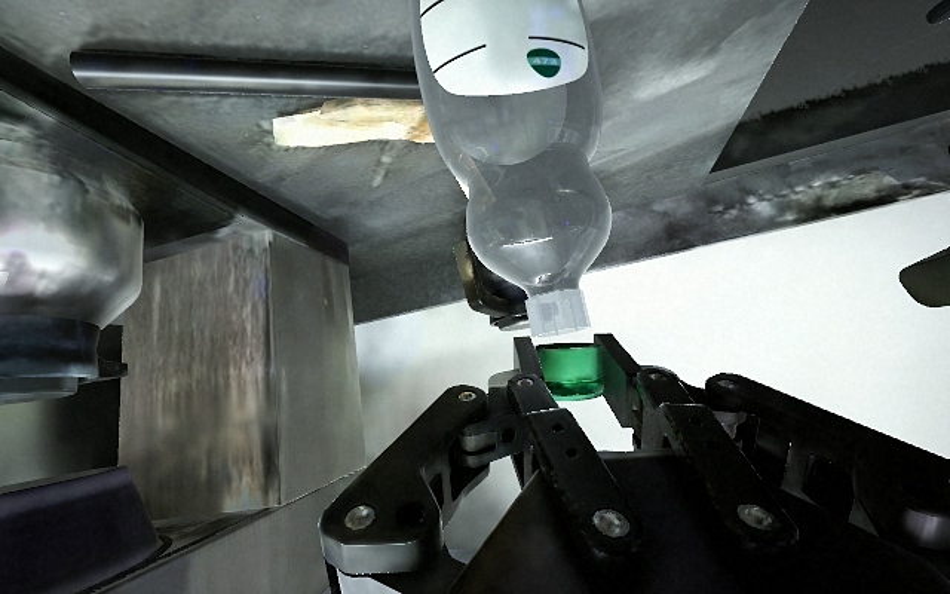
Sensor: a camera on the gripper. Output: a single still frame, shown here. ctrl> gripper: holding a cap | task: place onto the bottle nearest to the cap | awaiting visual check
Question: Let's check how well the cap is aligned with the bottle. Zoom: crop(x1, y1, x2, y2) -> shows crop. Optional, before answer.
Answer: crop(470, 290, 620, 440)
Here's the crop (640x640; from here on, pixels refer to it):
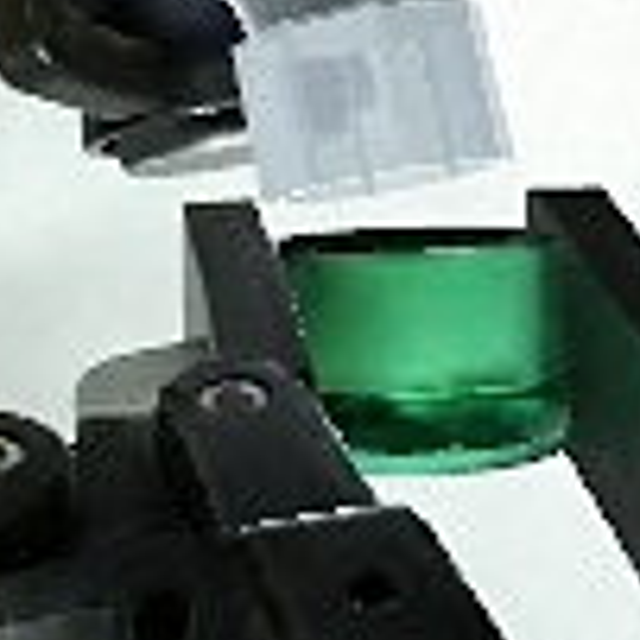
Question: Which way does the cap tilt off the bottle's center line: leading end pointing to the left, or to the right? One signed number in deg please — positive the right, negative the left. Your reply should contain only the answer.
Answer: +8
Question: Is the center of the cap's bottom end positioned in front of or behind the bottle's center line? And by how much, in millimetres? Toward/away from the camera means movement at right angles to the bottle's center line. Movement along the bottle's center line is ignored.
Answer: Unclear from this view: probably between 13.0 mm in front and 15.0 mm behind. A closer look or another angle would help.
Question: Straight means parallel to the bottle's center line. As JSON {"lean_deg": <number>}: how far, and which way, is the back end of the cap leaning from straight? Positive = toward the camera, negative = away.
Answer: {"lean_deg": -8}
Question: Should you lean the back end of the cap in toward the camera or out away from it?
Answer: toward
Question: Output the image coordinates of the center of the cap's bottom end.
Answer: (397, 238)
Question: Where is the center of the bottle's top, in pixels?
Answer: (389, 183)
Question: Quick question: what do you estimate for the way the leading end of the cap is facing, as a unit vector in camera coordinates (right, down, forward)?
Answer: [-0.06, -1.00, 0.05]
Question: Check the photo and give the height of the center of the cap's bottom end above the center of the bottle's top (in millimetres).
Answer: 5.5 mm
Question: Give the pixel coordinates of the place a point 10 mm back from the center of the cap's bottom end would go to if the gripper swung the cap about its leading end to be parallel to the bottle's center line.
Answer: (419, 341)
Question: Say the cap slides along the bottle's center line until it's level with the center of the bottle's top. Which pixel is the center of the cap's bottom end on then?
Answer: (386, 182)
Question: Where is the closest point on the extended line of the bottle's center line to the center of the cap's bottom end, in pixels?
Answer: (400, 238)
